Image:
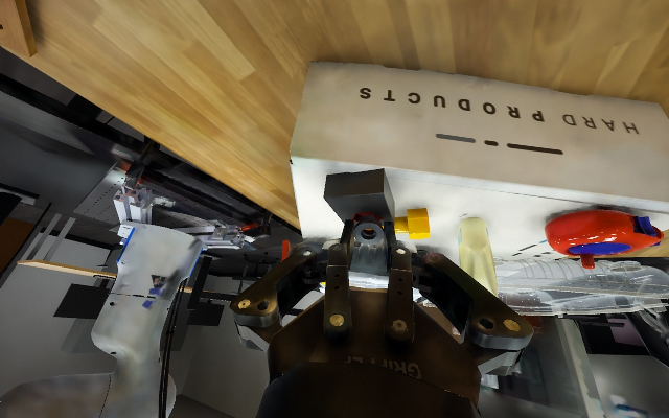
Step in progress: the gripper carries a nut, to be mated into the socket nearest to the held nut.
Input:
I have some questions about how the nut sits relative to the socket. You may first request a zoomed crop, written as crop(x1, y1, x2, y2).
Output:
crop(310, 170, 420, 280)
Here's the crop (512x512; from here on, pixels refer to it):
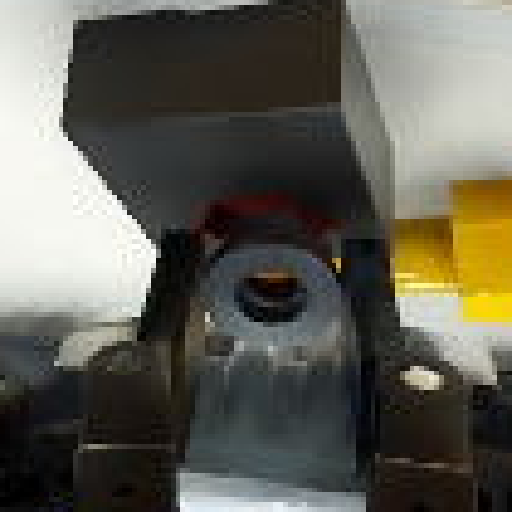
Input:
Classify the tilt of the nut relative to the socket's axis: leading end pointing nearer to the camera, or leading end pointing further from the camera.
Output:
further
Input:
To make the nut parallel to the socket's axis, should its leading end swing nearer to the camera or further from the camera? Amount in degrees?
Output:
27° nearer
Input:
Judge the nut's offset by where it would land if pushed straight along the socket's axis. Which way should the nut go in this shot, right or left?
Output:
It should go left.
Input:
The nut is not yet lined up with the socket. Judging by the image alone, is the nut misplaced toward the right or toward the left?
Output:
Toward the right
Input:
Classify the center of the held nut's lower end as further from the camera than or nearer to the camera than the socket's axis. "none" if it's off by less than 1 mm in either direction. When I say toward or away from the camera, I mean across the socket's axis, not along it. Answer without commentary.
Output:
nearer
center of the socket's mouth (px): (262, 226)
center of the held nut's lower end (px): (271, 252)
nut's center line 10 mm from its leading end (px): (270, 291)
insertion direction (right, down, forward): [0.11, -0.90, 0.43]
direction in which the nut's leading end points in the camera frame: [0.13, -0.60, 0.79]
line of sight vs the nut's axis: 41°
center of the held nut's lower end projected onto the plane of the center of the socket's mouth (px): (273, 220)
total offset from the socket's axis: 3.7 mm
